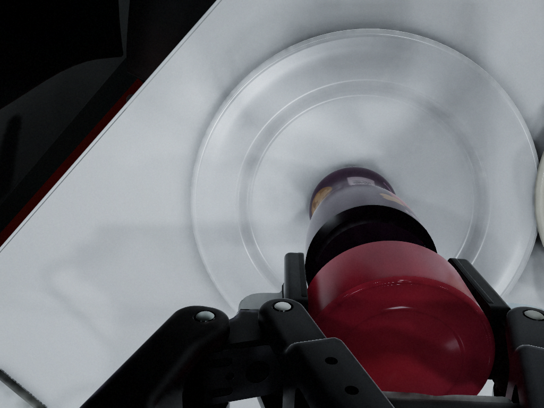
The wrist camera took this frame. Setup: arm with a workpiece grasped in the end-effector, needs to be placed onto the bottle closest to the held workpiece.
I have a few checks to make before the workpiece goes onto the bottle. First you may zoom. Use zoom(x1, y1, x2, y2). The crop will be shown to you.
zoom(274, 138, 544, 408)
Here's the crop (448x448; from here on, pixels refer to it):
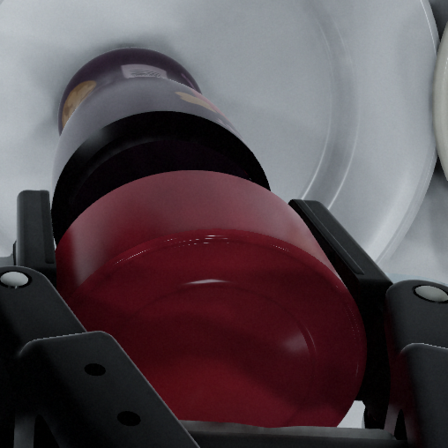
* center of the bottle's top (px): (166, 236)
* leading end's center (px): (182, 292)
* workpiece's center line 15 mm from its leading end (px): (198, 345)
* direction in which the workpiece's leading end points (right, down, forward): [0.04, -0.37, 0.93]
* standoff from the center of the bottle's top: 25.0 mm
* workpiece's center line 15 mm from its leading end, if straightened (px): (194, 333)
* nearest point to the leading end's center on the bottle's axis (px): (182, 288)
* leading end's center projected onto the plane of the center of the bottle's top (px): (166, 240)
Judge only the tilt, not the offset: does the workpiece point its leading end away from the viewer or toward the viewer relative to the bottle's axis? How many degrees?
toward, 9°
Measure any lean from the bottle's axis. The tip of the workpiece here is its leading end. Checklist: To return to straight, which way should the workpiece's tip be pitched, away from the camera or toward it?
The tip should be pitched 9° away from the camera.
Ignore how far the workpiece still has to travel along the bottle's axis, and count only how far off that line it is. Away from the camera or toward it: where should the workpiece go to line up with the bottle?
Toward it
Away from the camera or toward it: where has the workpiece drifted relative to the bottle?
Away from it
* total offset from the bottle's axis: 0.9 mm
